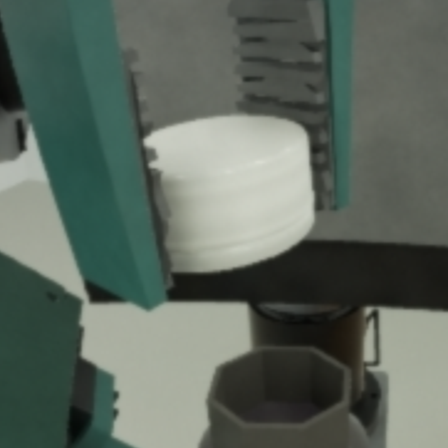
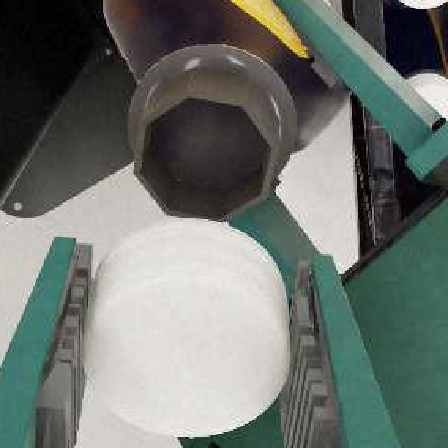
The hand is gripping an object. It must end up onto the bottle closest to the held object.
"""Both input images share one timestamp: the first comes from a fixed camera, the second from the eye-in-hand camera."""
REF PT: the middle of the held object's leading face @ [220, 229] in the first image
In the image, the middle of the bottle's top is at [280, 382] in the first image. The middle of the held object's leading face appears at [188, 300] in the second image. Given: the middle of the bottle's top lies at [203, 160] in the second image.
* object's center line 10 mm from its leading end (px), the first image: [213, 182]
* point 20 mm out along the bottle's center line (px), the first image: [275, 298]
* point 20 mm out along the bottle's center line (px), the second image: [195, 205]
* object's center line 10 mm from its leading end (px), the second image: [186, 332]
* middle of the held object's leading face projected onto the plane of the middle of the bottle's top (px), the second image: [201, 221]
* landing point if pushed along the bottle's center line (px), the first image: [232, 358]
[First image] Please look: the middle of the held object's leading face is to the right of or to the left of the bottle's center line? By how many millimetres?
left, 10 mm
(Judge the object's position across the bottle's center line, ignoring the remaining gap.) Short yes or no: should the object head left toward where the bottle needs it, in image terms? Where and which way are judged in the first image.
No
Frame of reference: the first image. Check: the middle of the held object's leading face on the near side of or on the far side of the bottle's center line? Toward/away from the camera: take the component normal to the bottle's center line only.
far side
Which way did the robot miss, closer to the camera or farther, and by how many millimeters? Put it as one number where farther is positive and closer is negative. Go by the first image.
+11 mm
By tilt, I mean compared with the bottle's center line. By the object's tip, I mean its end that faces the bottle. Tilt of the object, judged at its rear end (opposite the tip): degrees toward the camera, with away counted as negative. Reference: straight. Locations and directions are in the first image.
2°
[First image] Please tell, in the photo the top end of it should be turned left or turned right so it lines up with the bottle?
right
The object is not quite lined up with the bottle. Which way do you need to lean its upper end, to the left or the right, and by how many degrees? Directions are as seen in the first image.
To the right, 3°
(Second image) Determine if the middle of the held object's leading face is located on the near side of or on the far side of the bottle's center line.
far side
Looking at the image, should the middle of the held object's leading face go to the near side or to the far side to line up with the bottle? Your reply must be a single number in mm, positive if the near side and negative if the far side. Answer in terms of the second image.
+15
